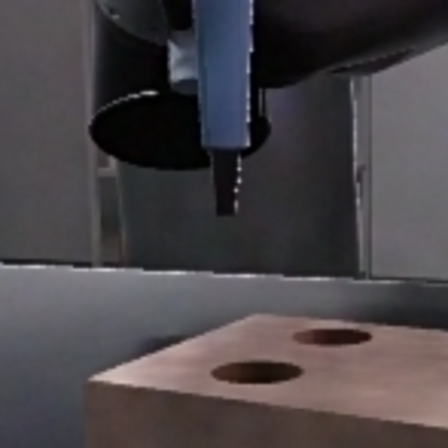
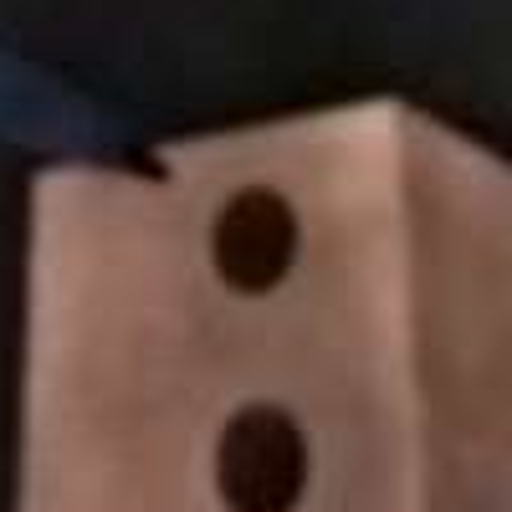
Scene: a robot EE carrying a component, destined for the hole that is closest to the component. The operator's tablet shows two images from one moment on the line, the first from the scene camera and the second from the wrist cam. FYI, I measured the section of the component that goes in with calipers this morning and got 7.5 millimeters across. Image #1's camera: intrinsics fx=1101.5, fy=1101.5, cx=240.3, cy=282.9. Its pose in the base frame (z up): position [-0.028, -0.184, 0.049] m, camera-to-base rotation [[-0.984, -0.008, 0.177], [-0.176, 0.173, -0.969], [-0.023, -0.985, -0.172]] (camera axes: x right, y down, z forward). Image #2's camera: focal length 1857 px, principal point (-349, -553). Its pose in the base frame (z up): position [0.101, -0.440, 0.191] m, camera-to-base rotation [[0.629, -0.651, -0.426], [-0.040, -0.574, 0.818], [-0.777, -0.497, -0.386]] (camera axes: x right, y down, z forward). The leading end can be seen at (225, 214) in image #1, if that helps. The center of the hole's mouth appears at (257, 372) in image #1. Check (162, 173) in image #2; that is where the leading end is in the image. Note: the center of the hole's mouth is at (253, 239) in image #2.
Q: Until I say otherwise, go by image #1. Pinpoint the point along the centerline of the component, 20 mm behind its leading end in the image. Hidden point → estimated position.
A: (223, 58)

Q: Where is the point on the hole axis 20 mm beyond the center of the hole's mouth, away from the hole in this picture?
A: (253, 220)

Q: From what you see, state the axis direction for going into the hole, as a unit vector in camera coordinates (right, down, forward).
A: [0.02, 0.98, 0.17]

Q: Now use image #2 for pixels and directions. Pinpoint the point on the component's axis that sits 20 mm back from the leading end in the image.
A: (32, 110)

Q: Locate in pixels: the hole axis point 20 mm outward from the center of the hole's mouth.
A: (134, 178)

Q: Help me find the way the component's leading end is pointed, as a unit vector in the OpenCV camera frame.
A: [0.78, 0.48, 0.40]

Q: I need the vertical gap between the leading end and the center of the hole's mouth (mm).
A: 20.5 mm

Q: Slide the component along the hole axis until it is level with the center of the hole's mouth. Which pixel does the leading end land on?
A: (286, 237)

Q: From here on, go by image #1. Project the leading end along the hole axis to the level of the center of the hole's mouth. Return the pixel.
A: (229, 368)

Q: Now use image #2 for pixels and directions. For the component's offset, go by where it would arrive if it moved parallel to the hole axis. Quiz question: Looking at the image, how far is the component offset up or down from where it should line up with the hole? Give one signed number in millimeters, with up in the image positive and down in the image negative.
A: +1.8 mm

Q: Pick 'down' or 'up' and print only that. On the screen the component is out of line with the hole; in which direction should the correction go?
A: down

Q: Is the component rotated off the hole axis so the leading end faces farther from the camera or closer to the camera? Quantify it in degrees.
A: farther, 1°

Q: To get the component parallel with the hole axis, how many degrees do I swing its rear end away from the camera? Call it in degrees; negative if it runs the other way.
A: 1

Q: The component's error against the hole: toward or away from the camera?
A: Toward

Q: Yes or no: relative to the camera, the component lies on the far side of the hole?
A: No
